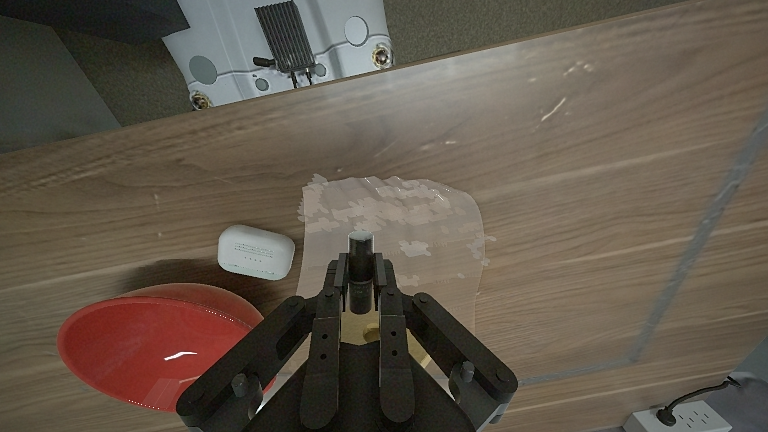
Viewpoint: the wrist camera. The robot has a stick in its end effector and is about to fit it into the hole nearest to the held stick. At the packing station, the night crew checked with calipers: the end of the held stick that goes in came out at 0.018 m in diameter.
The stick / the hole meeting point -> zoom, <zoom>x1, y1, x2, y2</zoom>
<zoom>260, 210, 430, 380</zoom>
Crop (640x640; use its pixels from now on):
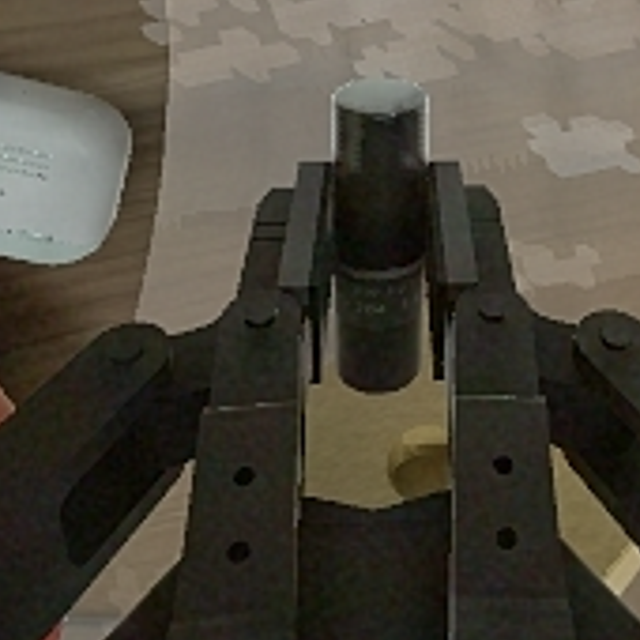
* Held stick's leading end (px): [378, 366]
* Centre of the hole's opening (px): [430, 464]
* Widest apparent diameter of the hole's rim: 88 px
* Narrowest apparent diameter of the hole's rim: 81 px
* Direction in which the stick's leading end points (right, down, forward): [-0.04, 0.95, 0.30]
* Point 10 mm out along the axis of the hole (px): [433, 435]
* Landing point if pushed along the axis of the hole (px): [375, 465]

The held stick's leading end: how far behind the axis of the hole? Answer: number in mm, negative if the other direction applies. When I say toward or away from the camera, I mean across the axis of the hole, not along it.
-0.6

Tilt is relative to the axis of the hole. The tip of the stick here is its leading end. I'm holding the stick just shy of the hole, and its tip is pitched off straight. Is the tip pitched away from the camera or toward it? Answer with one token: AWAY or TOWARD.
TOWARD

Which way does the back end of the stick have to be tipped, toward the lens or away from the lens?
Toward the lens
